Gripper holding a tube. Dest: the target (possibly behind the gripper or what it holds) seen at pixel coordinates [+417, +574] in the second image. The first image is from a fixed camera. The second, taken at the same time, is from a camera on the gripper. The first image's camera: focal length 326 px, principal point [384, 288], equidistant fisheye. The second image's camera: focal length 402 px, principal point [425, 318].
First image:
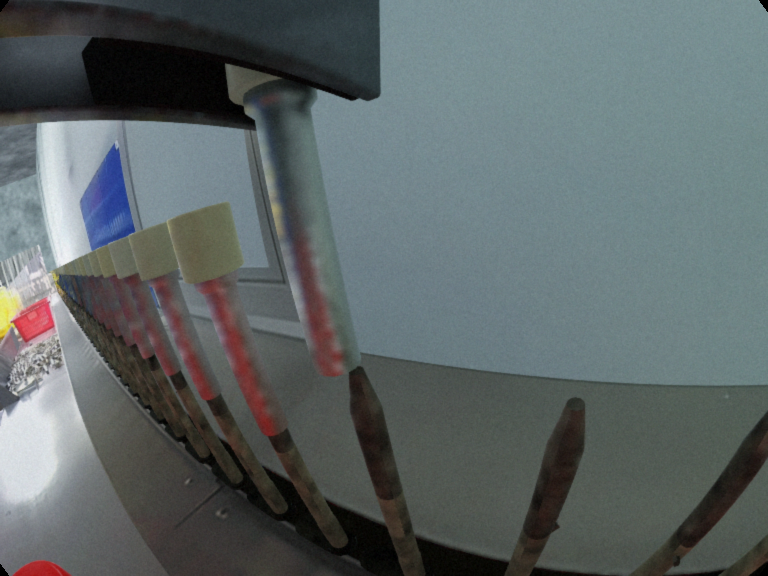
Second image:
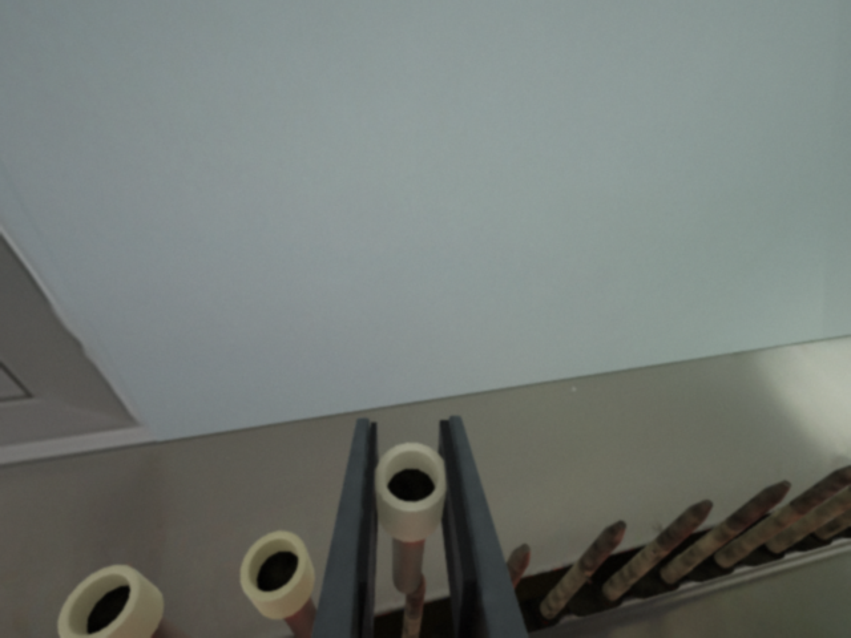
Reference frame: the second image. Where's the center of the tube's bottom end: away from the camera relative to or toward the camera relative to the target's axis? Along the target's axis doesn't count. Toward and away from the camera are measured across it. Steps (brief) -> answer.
The second image: leading end at [406, 577], target at [417, 574]
The first image: leading end at [337, 362], target at [355, 370]
Let g be the gap along the axis, d the offset away from the second image's camera, and s the offset to the right in the second image
s ≈ -4.5 mm
In the second image it looks -1.5 mm out along the axis: 0.29 g + 0.96 d + 0.04 s = -1.5
In the first image it looks 3.0 mm out along the axis: 0.84 g + 0.28 d - 0.47 s = 3.0
Solving: g = 1.7 mm, d = -1.9 mm
So: toward

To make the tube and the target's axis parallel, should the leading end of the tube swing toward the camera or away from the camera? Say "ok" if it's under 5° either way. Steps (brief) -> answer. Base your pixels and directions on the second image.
If it were straight, the tube would be seen about 17° from end-on
It's seen about 17° from end-on
Its upper end leans 17 - 17 = 0°
So: ok

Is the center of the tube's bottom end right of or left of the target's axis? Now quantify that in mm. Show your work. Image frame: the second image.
Leading end at [406, 577], target at [417, 574]
Gap along the axis ≈ 1.7 mm
Pushed straight on, it lands at [406, 578]
Its miss has a component of 10.4 px left
Scale that way ≈ 2.31 px/mm
Offset = 10.4 / 2.31 = 4.5 mm
So: left, 4.5 mm
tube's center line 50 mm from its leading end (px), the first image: [290, 157]
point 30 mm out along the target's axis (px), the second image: [420, 548]
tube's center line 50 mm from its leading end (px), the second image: [409, 527]
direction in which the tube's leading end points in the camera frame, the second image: [-0.05, 0.76, 0.65]
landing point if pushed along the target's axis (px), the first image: [339, 368]
